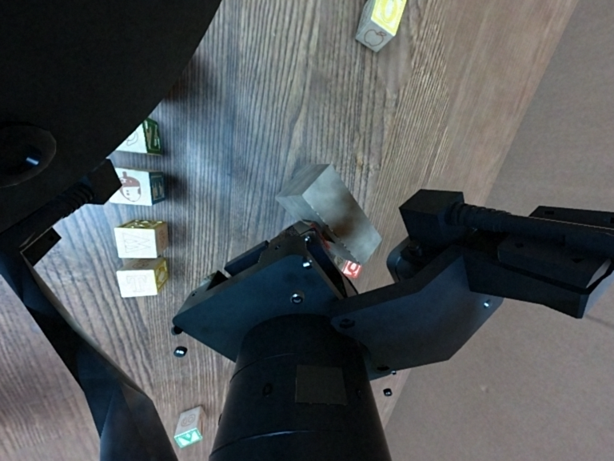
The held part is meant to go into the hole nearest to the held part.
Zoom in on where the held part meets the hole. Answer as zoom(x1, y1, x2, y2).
zoom(270, 170, 370, 270)
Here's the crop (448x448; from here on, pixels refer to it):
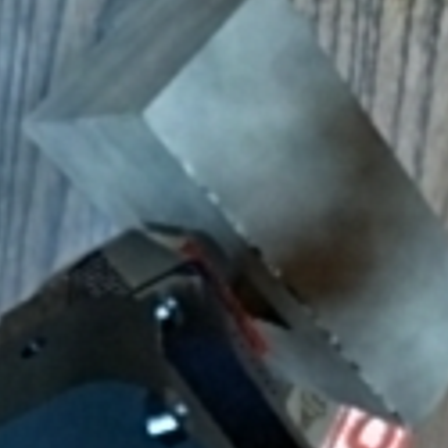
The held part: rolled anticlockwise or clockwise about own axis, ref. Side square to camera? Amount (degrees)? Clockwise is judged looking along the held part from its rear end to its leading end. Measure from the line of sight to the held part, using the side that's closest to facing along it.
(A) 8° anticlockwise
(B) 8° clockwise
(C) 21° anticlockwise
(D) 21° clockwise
D
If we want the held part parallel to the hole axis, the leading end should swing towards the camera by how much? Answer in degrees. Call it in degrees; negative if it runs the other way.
1
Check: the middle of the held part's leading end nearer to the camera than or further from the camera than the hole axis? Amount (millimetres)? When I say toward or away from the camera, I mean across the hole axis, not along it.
Hard to tell from this view: probably between 7.0 mm nearer and 6.0 mm further. A closer look or another angle would help.
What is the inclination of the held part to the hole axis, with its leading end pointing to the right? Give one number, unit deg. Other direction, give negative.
7
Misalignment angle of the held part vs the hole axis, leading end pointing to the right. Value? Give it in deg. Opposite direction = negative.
7
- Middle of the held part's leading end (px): [201, 286]
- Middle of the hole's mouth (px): [213, 273]
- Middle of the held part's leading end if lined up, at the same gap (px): [199, 289]
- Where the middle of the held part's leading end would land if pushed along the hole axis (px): [215, 269]
